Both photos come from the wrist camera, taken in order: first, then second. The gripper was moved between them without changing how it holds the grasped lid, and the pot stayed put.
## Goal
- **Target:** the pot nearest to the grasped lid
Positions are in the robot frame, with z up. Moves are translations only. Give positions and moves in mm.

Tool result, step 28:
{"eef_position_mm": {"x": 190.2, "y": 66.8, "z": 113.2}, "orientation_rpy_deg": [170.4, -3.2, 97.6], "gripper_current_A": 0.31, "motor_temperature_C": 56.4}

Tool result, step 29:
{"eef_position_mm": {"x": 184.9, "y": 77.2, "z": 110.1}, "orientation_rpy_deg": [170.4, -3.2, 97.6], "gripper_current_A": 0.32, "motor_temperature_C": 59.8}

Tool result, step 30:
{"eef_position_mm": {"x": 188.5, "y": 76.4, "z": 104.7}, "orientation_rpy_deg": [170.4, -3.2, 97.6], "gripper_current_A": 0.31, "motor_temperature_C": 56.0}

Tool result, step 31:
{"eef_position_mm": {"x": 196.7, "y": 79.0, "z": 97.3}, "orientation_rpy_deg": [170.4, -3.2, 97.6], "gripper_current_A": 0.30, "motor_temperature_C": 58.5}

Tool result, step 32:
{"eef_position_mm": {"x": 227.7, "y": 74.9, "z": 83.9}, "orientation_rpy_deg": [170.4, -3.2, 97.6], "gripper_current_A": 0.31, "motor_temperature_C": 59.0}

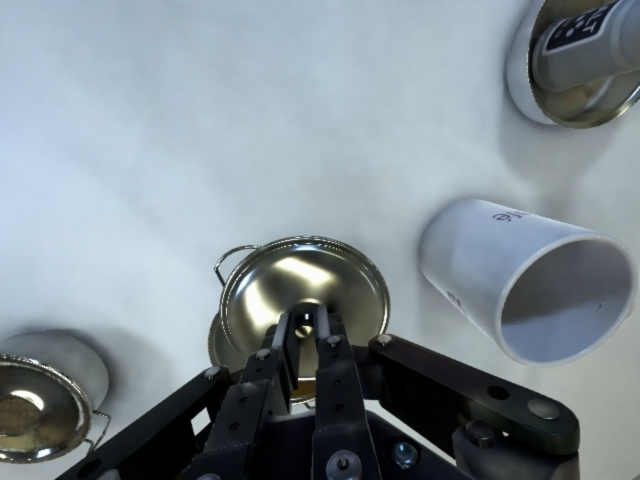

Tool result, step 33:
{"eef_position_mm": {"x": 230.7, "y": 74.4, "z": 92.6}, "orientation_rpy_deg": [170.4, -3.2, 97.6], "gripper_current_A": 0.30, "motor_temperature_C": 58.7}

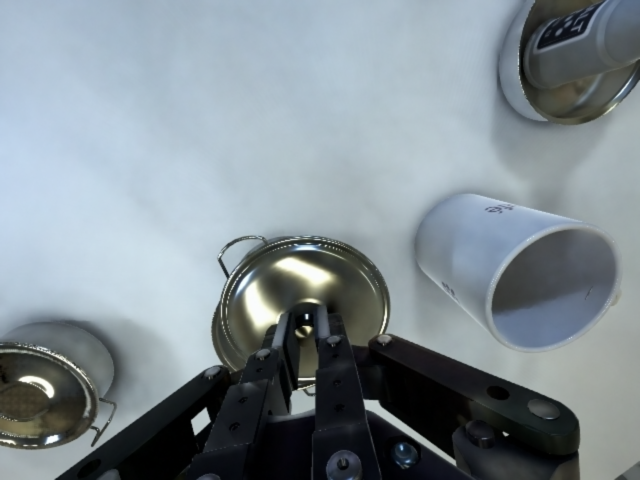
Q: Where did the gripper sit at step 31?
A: {"x": 196.7, "y": 79.0, "z": 97.3}
